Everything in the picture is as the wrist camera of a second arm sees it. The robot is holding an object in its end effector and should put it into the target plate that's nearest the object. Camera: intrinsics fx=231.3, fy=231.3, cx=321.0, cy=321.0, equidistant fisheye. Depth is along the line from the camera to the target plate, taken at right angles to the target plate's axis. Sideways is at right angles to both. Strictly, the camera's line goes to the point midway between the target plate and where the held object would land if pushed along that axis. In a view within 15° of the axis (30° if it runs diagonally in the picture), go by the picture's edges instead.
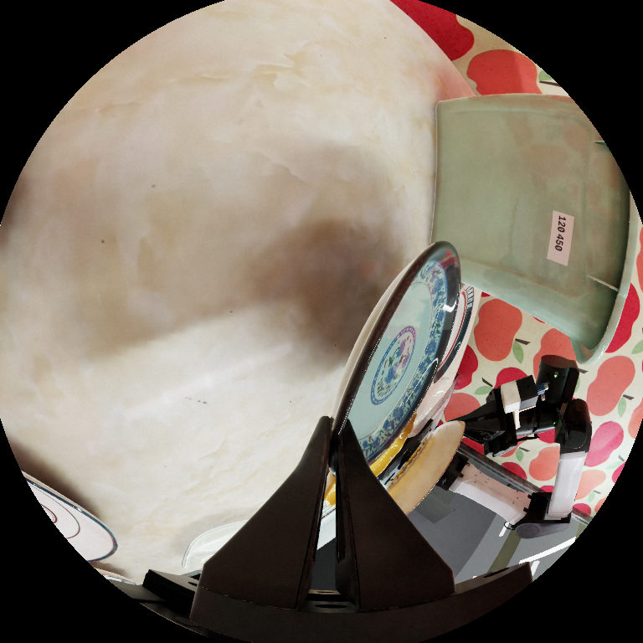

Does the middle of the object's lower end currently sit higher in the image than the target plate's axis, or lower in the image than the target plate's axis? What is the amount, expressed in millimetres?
28.1 mm higher

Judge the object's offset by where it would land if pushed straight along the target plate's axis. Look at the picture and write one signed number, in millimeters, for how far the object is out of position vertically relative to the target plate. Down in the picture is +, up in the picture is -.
-28.1 mm

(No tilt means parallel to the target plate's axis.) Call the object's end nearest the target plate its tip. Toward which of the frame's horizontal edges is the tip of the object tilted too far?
Toward the bottom edge

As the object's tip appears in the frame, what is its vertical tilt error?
Tip tilted down

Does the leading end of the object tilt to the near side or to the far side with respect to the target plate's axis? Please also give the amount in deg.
9 degrees to the near side

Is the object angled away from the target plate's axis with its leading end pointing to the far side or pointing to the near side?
Near side

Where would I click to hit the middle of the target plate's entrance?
(376, 461)

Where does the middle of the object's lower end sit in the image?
(408, 462)

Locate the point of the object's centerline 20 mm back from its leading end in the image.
(419, 469)

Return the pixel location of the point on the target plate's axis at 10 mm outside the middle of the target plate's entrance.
(381, 465)

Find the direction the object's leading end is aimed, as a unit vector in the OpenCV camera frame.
[-0.71, -0.42, 0.57]

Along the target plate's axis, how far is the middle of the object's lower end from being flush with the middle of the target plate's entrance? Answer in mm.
40.5 mm

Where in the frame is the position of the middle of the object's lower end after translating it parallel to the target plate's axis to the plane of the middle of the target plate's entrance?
(387, 446)
